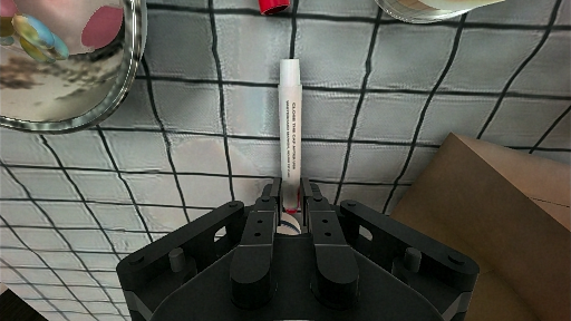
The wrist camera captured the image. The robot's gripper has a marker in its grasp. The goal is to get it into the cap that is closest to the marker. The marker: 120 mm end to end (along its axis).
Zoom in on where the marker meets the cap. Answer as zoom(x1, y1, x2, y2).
zoom(170, 0, 370, 200)
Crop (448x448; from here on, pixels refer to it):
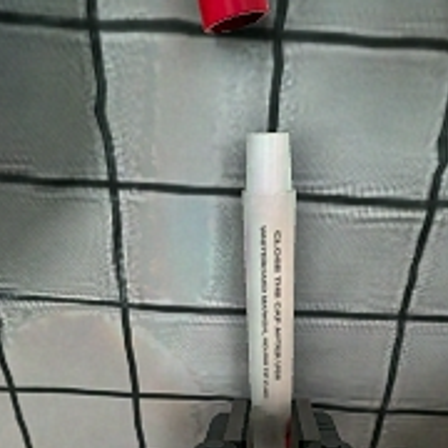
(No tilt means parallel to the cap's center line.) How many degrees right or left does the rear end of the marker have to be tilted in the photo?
12° right.
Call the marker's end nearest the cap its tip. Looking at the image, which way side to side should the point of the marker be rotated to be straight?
Left
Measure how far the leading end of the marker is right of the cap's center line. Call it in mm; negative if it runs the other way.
+2.2
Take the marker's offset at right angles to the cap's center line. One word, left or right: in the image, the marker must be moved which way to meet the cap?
left
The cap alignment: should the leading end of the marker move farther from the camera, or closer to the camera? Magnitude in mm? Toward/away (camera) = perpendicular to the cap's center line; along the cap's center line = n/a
Unclear from this view: probably between 4.0 mm closer and 8.0 mm farther. I'd look again from closer, or from another side.
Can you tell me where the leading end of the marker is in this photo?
(268, 133)
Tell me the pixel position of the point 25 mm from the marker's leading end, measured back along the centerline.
(269, 230)
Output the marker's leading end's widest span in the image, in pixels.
42
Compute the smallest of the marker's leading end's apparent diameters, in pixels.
1
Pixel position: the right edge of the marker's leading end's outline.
(289, 132)
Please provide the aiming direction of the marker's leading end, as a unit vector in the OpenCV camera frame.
[-0.02, -0.87, -0.49]
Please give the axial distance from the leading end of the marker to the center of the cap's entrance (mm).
24.3
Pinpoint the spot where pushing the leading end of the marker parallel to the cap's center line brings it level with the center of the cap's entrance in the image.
(245, 20)
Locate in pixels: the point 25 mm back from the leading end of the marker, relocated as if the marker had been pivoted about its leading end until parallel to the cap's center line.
(287, 227)
